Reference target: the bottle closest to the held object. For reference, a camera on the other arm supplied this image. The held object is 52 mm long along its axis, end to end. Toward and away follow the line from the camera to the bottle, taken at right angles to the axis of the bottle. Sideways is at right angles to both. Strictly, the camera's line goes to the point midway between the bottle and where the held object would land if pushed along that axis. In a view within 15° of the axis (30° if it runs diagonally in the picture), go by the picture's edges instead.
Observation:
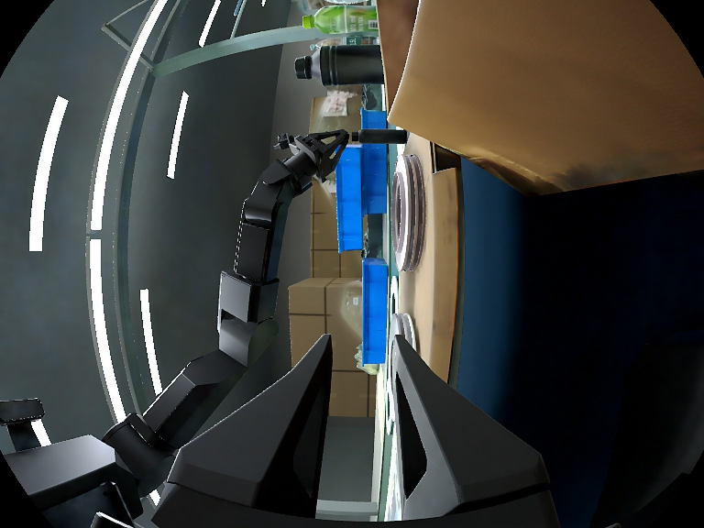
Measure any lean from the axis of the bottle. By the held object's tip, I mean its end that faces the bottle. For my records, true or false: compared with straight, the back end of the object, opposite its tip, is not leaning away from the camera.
False

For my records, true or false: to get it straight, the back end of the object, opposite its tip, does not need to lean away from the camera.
True

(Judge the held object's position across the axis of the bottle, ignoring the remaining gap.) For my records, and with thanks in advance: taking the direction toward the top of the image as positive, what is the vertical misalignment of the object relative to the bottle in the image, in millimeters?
-3.3 mm

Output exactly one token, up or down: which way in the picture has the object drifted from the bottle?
down

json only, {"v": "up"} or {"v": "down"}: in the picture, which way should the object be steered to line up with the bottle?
{"v": "up"}

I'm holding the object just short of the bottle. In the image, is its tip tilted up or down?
Down

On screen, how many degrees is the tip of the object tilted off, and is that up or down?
18°, down

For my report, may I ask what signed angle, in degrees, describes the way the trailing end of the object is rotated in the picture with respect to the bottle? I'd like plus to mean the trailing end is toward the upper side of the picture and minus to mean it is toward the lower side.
+18°
